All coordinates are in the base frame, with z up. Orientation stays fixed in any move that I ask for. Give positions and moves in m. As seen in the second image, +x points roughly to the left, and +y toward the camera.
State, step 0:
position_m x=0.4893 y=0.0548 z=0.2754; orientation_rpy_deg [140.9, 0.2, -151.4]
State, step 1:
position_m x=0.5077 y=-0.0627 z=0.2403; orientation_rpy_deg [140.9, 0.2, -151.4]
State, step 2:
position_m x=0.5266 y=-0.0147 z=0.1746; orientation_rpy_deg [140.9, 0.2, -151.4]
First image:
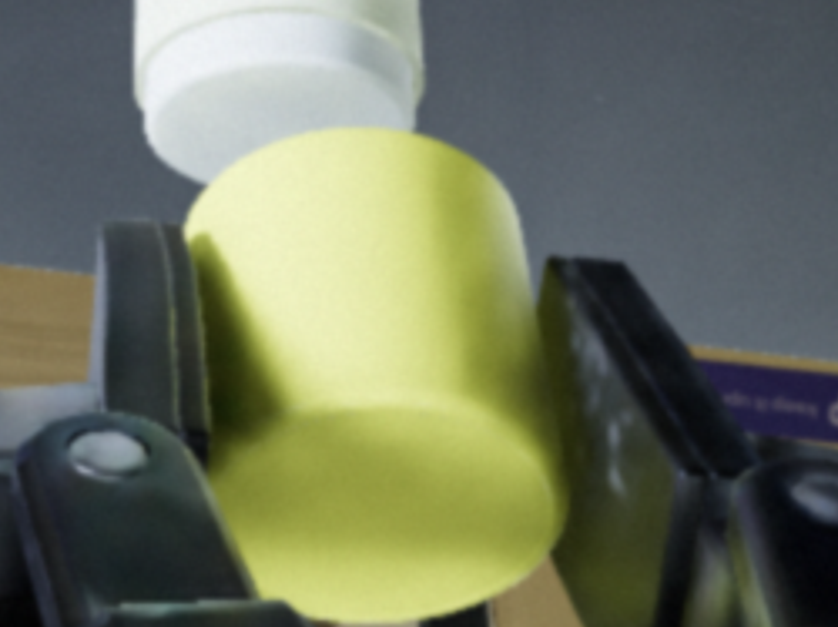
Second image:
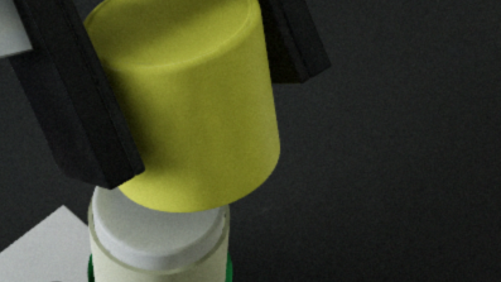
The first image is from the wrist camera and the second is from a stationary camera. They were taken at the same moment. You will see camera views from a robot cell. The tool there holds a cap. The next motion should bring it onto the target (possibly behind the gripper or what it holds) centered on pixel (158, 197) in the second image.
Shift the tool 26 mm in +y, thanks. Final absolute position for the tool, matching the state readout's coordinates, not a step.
x=0.5266 y=0.0113 z=0.1746
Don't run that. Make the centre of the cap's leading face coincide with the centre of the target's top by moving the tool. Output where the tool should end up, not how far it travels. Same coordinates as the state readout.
x=0.5335 y=-0.0136 z=0.1645
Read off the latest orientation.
[140.9, 0.2, -151.4]
